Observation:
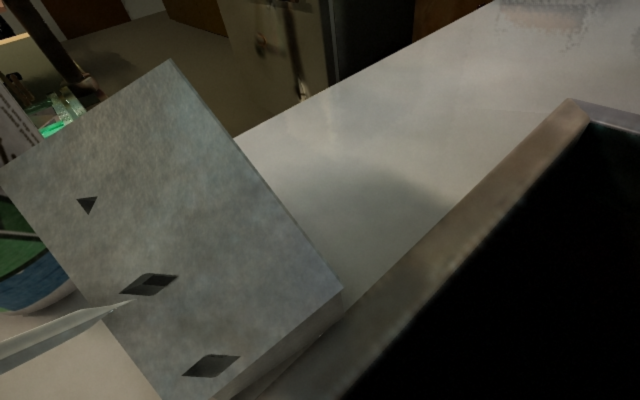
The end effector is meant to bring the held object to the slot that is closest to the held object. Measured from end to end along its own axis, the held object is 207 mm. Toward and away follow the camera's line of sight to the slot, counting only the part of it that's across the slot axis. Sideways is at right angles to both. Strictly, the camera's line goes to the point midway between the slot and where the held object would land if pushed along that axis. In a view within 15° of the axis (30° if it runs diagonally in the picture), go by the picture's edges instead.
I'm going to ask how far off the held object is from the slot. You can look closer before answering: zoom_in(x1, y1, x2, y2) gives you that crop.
zoom_in(30, 190, 220, 380)
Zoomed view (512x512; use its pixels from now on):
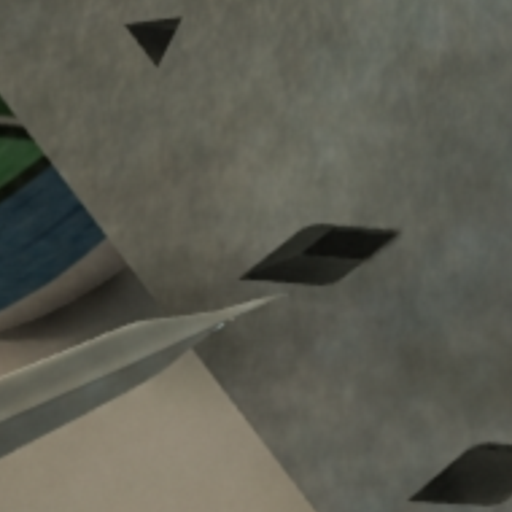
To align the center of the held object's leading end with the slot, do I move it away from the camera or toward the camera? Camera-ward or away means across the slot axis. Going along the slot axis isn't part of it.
toward
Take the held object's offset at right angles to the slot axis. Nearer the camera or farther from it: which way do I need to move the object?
Nearer the camera.
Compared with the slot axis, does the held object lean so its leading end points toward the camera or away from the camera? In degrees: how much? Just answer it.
toward, 0.7 degrees
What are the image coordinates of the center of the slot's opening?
[320, 254]
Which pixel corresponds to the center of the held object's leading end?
[210, 318]
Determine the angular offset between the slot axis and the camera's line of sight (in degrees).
26.5 degrees
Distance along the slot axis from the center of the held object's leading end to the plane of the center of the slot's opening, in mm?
5.8 mm
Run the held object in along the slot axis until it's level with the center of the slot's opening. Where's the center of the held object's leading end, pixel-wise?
[250, 299]
